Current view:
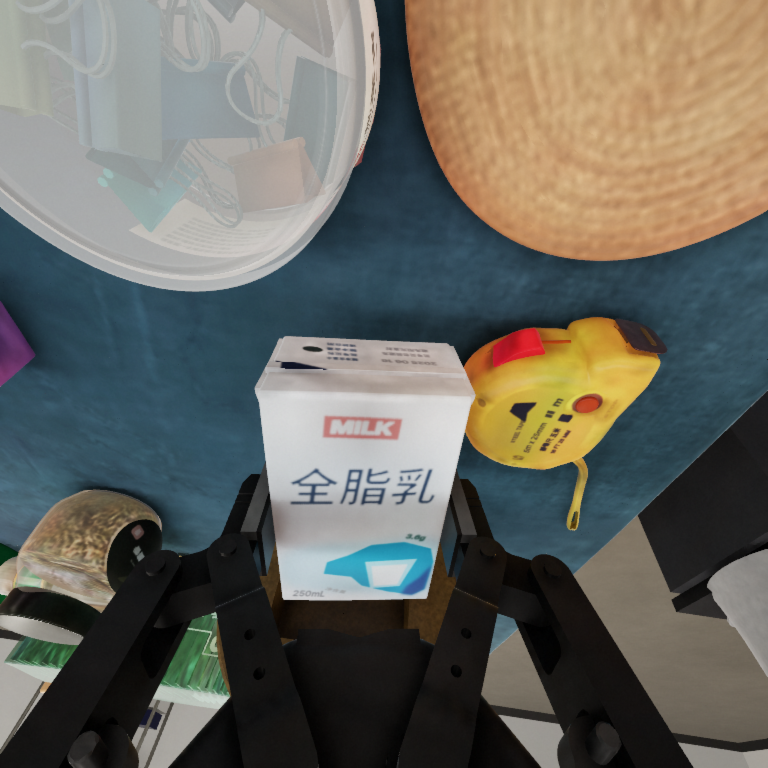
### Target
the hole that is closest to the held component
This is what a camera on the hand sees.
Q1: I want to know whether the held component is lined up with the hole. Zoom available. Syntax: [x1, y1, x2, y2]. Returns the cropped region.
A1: [180, 280, 620, 720]
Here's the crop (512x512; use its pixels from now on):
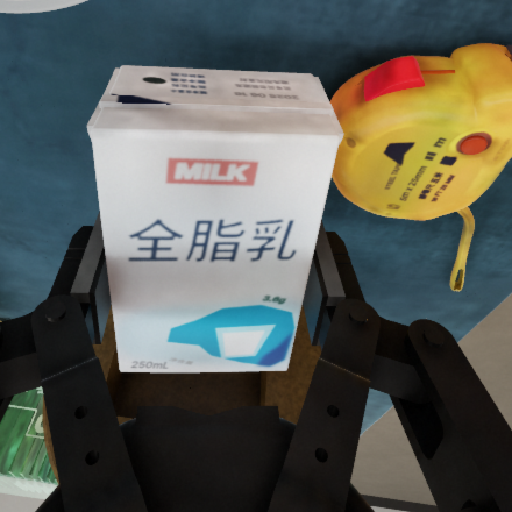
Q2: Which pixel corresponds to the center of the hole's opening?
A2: [189, 365]
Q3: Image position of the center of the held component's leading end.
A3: [205, 324]
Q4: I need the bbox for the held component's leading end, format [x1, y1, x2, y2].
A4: [118, 283, 288, 374]
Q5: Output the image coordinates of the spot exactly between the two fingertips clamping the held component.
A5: [210, 234]
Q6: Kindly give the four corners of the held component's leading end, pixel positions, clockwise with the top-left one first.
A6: [135, 283], [276, 285], [288, 374], [118, 374]
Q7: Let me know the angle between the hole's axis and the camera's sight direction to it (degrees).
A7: 19.2
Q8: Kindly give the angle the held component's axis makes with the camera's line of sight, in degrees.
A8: 34.1
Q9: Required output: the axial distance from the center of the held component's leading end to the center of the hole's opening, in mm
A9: 31.5
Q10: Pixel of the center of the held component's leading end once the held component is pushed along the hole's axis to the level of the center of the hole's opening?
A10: [204, 354]
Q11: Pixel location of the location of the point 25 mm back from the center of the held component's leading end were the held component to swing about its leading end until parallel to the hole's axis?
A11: [206, 295]
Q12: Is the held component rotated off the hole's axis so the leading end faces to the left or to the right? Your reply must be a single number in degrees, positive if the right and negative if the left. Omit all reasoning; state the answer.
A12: -1.3
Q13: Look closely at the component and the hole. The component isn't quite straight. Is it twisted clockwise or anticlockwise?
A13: anticlockwise
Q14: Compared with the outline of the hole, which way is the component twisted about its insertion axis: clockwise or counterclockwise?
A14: It's twisted counterclockwise.
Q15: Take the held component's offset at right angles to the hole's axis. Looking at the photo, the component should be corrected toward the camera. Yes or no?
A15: Yes
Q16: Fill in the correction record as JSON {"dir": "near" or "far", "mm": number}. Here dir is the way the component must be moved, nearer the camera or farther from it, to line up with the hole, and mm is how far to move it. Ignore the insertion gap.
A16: {"dir": "near", "mm": 4.4}
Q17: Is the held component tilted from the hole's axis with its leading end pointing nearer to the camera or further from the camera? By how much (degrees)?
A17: 10.7° nearer
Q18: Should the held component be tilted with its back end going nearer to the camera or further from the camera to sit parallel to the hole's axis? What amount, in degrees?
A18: 10.7° nearer
